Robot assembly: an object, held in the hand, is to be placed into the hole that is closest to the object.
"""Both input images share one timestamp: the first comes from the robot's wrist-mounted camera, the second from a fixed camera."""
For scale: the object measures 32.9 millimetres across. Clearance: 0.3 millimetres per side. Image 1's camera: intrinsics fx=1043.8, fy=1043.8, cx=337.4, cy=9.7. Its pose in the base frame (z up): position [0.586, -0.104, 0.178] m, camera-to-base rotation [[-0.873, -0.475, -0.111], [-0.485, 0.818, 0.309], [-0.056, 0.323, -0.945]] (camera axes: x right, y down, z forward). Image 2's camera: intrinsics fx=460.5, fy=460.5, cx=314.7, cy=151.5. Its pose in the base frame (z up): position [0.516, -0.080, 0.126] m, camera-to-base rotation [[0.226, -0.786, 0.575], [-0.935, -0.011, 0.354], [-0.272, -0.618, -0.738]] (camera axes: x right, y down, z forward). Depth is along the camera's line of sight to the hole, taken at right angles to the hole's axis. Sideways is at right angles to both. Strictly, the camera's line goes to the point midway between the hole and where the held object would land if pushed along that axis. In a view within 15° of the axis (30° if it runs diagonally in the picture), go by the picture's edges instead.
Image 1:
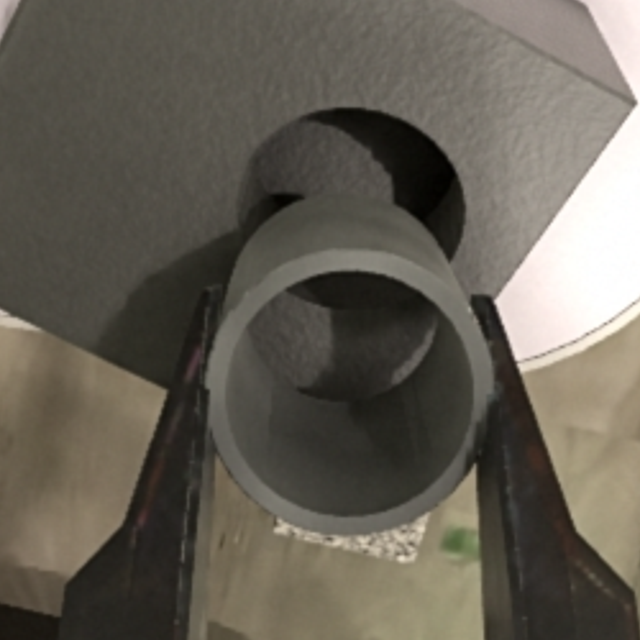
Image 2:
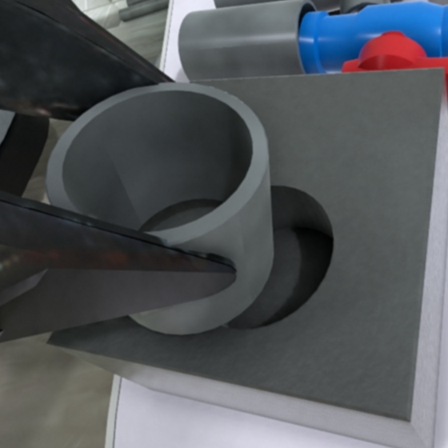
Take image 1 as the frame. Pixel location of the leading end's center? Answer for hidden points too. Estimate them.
(342, 305)

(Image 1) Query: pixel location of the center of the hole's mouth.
(350, 212)

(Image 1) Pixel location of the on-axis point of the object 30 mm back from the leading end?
(349, 383)

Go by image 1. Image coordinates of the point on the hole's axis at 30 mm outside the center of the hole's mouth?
(338, 340)

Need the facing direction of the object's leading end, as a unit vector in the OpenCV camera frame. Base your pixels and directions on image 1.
[-0.02, -0.02, 1.00]

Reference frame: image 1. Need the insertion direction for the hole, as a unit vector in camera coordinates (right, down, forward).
[0.06, -0.32, 0.94]

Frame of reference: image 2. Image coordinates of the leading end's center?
(194, 254)

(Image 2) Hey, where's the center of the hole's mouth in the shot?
(257, 250)

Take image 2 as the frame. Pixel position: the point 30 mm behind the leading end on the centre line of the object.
(164, 164)

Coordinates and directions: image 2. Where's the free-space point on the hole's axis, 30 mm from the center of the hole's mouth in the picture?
(192, 167)

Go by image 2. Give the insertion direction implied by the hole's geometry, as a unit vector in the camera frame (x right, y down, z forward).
[0.27, 0.62, 0.74]

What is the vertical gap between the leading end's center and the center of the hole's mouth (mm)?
5.8 mm

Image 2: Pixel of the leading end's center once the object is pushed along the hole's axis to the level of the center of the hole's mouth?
(206, 266)

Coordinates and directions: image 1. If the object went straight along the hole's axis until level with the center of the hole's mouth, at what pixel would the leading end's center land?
(344, 282)

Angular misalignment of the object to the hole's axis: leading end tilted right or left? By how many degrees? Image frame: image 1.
Left, 3°

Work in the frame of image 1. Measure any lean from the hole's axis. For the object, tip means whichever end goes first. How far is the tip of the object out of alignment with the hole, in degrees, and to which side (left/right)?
3 degrees, left

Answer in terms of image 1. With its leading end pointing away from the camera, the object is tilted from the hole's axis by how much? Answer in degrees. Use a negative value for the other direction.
18

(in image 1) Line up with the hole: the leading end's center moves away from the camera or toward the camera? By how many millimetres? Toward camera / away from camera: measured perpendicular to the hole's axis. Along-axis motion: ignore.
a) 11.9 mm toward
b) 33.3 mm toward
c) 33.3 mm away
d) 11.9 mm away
a

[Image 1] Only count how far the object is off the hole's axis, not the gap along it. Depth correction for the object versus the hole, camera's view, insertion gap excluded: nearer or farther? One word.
nearer
